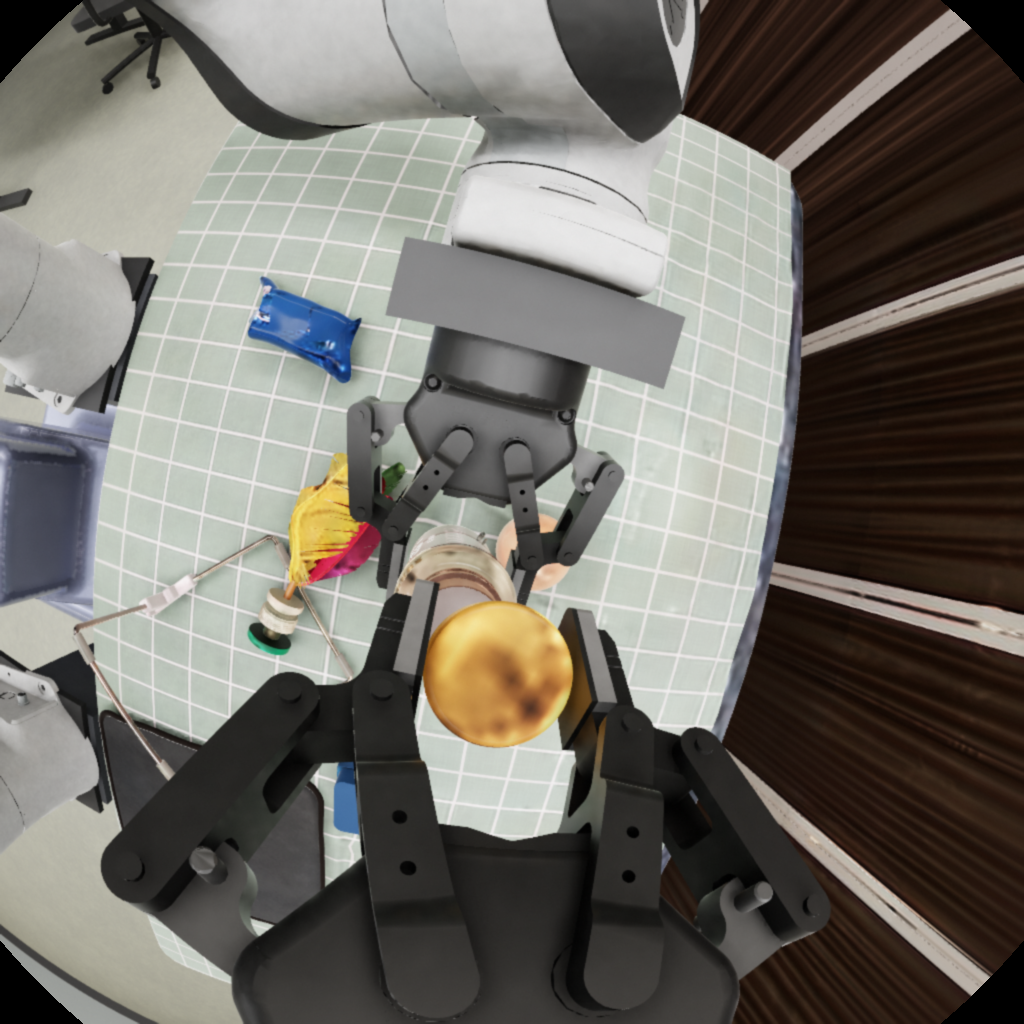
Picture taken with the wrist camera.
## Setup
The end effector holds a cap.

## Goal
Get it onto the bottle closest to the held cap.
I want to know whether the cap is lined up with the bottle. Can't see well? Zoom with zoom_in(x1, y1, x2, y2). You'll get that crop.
zoom_in(370, 580, 610, 820)
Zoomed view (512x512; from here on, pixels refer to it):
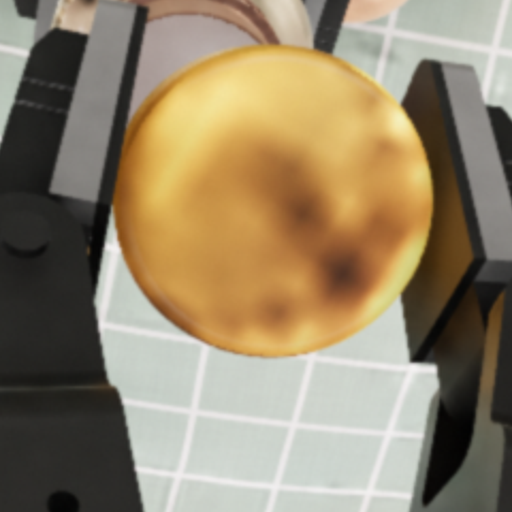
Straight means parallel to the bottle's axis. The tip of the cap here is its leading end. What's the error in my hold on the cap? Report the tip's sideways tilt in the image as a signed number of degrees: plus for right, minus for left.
-4.4°
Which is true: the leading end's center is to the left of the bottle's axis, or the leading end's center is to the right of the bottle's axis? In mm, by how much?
8.6 mm right
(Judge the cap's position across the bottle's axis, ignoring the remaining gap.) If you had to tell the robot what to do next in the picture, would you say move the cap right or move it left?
I'd say move it left.
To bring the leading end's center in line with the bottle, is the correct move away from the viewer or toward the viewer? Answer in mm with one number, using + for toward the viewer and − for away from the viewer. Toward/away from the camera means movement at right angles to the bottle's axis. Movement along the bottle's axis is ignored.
+2.2
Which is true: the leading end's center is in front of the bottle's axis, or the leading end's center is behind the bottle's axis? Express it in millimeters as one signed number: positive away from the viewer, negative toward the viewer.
+2.2
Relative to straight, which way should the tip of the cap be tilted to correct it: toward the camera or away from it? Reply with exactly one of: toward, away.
toward
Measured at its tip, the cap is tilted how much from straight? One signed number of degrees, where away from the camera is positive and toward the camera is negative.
+14.3°
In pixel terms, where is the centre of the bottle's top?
[188, 112]
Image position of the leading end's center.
[260, 190]
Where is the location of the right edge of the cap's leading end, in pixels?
[400, 162]
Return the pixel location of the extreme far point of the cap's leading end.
[288, 327]
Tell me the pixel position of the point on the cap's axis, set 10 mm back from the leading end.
[270, 199]
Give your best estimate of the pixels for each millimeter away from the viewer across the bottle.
5.7
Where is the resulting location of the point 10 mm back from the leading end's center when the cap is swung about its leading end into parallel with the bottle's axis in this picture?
[268, 219]
